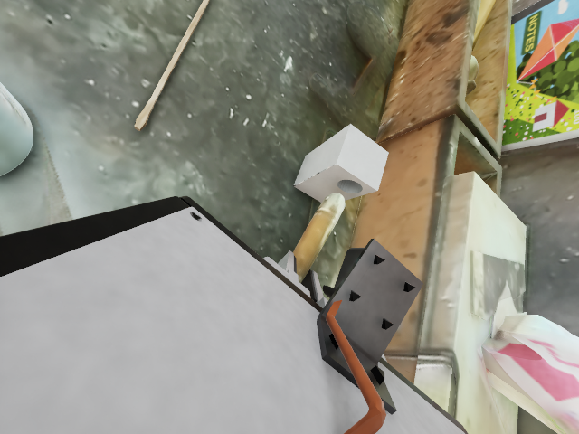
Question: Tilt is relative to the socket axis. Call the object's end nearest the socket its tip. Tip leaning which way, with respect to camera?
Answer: Away from the camera.
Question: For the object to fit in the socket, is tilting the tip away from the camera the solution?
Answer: No
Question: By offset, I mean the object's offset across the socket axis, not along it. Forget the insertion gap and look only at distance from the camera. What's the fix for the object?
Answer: Move it away from the camera.
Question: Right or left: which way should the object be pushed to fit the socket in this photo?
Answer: It should be pushed to the right.
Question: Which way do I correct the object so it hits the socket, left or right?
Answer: right
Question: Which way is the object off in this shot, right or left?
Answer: It's off to the left.
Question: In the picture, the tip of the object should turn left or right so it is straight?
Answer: left
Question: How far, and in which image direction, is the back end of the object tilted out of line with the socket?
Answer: 10° to the left
